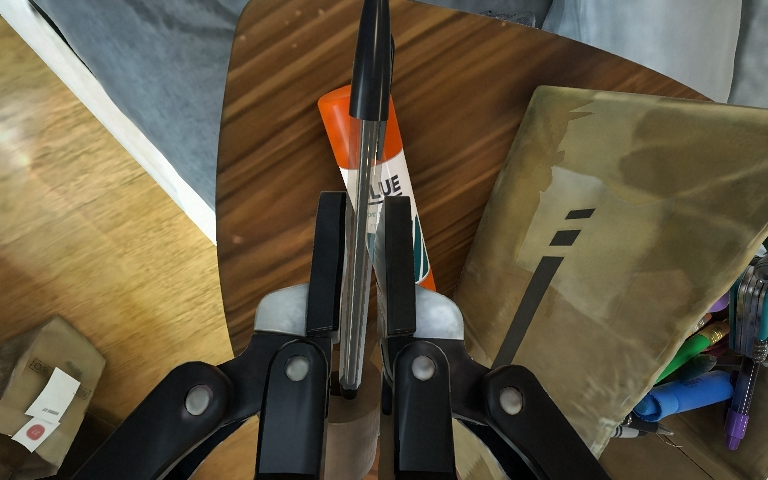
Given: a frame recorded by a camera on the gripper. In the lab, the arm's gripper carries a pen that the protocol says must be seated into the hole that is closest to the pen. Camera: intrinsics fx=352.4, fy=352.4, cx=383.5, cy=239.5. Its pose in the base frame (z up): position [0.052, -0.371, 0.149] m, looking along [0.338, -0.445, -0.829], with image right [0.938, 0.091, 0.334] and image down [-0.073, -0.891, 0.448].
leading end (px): x=349, y=394
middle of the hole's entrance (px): x=339, y=383
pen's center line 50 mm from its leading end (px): x=355, y=309
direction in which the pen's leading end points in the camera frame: [-0.10, 0.83, 0.55]
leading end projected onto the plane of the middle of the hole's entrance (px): x=348, y=396
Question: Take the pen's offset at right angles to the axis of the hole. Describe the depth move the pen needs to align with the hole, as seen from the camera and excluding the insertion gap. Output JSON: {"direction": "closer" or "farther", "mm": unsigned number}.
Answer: {"direction": "farther", "mm": 7}
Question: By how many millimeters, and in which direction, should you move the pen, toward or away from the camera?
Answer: 7 mm away from the camera
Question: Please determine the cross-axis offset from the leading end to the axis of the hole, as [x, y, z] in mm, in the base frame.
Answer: [-2.4, 0.0, -7.7]
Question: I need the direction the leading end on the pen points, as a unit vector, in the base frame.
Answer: [0.03, -0.99, -0.11]
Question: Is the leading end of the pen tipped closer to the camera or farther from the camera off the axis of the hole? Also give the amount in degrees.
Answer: farther, 7°
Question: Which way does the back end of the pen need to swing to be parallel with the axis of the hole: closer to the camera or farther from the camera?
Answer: farther
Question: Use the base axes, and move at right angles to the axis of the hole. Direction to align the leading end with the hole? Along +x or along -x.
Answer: -x
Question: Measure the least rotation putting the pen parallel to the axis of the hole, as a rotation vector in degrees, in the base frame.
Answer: [-7, 0, -2]
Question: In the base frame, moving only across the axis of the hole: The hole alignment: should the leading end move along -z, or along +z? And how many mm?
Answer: -z, 8 mm
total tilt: 7°
